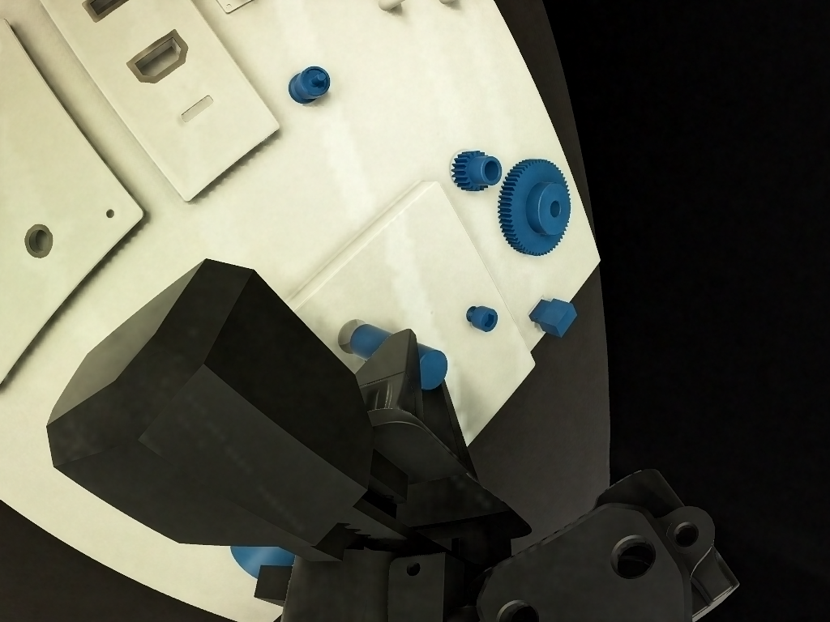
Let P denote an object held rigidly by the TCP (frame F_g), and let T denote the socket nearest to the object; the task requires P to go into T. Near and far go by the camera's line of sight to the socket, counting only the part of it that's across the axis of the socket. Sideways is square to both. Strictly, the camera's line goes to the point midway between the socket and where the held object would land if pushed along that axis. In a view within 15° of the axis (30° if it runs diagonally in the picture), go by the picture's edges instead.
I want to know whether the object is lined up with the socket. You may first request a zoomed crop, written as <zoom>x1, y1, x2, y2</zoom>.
<zoom>330, 280, 490, 440</zoom>
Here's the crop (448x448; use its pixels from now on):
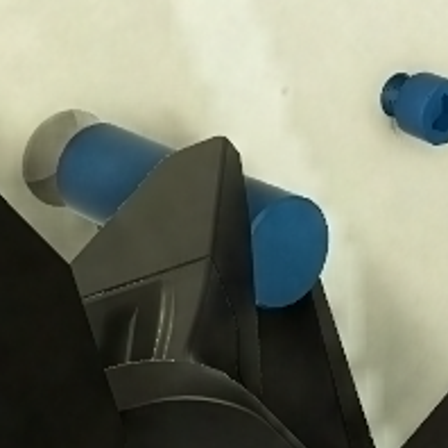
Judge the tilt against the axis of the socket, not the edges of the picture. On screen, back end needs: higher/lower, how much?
Lower, 5°
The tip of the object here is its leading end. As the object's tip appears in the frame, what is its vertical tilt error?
Tip tilted down
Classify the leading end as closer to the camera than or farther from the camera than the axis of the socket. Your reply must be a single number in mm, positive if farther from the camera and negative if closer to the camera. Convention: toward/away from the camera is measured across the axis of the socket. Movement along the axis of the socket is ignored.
3
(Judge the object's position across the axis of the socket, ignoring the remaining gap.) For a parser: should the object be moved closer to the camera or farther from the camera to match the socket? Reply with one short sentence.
It should be moved closer to the camera.
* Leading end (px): (96, 169)
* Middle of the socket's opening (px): (69, 158)
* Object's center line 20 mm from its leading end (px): (164, 200)
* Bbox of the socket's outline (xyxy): [23, 110, 112, 206]
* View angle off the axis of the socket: 32 deg
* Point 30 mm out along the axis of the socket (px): (158, 218)
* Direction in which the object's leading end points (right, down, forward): [-0.62, -0.18, 0.77]
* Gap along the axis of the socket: 4 mm
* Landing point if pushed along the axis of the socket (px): (84, 161)
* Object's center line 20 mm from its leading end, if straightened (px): (156, 208)
